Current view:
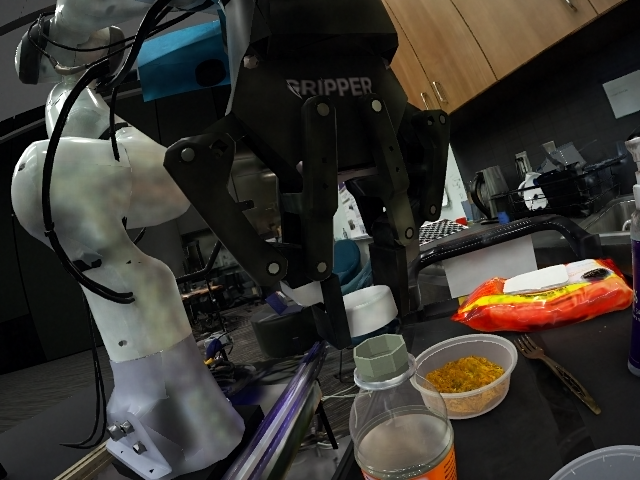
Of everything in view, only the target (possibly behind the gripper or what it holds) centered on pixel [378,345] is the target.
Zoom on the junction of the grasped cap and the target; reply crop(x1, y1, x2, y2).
crop(320, 280, 440, 400)
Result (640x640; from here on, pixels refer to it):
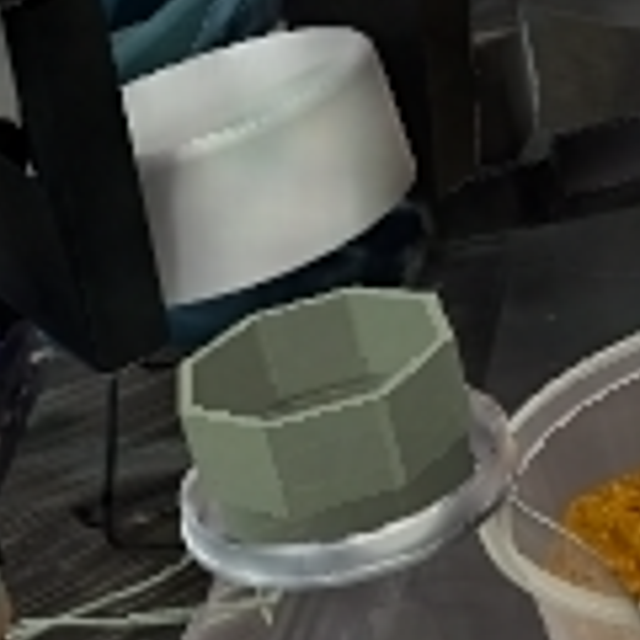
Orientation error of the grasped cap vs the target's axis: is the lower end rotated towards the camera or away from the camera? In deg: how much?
1 degree towards
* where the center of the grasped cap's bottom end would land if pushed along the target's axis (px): (281, 365)
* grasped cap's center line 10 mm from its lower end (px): (207, 130)
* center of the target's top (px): (311, 351)
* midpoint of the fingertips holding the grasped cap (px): (240, 245)
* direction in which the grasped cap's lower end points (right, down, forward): [0.35, 0.93, -0.01]
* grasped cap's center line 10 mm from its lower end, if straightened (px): (214, 128)
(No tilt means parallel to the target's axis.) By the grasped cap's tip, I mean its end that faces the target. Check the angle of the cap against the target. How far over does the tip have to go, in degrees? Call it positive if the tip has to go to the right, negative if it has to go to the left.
-4°
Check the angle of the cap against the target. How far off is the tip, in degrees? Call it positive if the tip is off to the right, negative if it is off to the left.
+4°
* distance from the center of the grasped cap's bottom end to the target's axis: 3.4 mm
